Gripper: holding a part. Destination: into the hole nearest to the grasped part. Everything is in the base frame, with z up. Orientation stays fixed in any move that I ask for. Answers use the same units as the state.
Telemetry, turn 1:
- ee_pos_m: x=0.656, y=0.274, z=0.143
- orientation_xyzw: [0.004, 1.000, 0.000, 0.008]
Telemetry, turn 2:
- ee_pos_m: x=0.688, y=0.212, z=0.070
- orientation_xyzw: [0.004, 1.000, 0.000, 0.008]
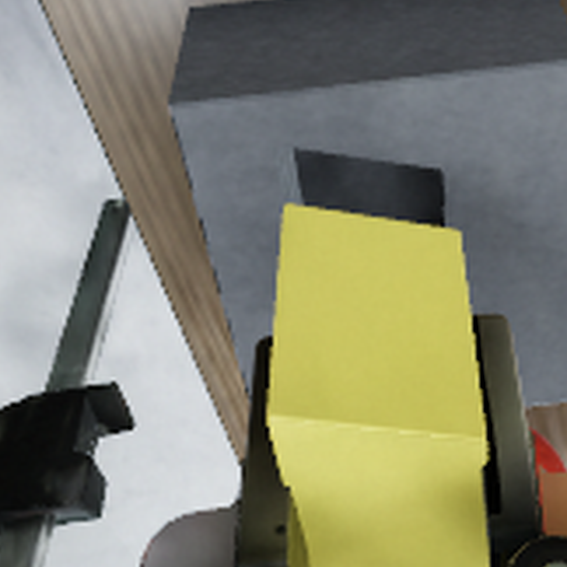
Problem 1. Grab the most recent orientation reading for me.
[0.004, 1.000, 0.000, 0.008]
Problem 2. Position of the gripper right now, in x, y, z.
x=0.688, y=0.212, z=0.070
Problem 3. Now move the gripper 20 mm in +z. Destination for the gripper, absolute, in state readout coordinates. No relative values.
x=0.688, y=0.212, z=0.090
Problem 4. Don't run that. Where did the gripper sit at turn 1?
x=0.656, y=0.274, z=0.143
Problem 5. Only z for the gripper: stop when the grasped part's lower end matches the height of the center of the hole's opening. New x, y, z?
x=0.688, y=0.212, z=0.046
